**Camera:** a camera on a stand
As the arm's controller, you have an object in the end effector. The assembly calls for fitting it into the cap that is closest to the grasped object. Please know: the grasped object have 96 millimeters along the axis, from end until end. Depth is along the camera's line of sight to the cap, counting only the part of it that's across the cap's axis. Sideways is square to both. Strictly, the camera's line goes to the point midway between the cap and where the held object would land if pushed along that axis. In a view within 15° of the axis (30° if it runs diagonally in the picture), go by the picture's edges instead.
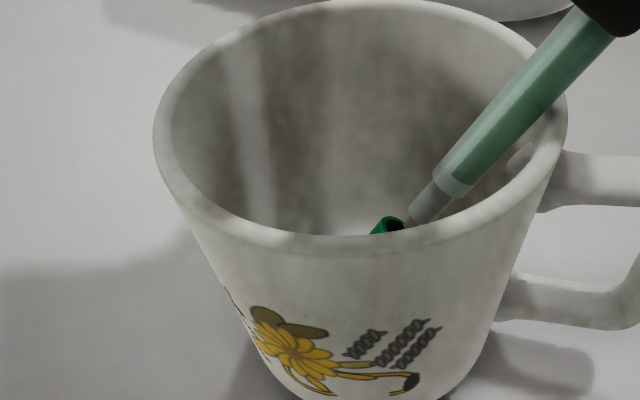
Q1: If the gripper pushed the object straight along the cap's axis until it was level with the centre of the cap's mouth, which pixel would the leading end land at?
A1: x=398, y=238
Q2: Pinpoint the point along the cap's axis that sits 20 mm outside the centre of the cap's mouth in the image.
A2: x=439, y=181
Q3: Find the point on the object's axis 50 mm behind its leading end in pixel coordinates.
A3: x=526, y=98
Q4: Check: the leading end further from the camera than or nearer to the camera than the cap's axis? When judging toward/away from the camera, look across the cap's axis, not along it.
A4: nearer
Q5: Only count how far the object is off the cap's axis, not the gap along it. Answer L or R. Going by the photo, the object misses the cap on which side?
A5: R
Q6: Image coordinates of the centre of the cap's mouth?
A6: x=396, y=229
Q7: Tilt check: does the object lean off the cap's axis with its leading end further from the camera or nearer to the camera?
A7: further
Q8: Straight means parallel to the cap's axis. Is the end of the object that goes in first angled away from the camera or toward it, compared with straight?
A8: away
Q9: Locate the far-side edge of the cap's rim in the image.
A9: x=402, y=224
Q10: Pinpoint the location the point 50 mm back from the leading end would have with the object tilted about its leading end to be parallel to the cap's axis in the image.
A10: x=526, y=95
